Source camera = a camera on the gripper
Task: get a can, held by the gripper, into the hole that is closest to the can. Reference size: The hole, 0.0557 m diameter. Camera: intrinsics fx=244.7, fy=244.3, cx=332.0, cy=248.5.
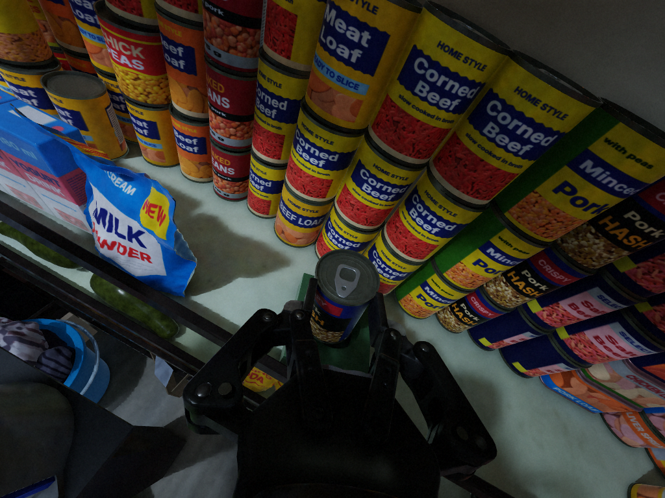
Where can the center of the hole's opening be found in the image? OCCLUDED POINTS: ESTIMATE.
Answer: (336, 321)

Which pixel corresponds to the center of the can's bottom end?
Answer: (329, 318)

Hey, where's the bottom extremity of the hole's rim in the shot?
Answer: (336, 348)

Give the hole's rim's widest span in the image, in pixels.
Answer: 53

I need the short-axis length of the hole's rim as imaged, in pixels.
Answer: 47

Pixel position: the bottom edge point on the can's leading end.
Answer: (329, 344)

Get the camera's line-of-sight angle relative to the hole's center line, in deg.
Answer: 27

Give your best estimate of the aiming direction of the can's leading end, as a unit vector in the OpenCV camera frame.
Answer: [-0.19, 0.64, 0.74]

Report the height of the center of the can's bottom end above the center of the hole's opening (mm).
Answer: 5.2

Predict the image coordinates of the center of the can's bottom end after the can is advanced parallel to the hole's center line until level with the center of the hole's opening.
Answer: (328, 320)

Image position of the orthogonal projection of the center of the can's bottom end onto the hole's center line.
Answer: (337, 319)

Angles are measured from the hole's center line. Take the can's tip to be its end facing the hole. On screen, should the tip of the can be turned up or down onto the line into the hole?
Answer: up

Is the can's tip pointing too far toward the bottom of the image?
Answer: Yes

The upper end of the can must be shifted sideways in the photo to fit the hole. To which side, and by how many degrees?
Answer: Right, 6°

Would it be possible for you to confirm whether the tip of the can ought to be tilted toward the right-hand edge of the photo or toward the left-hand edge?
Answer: It ought to be tilted toward the left-hand edge.
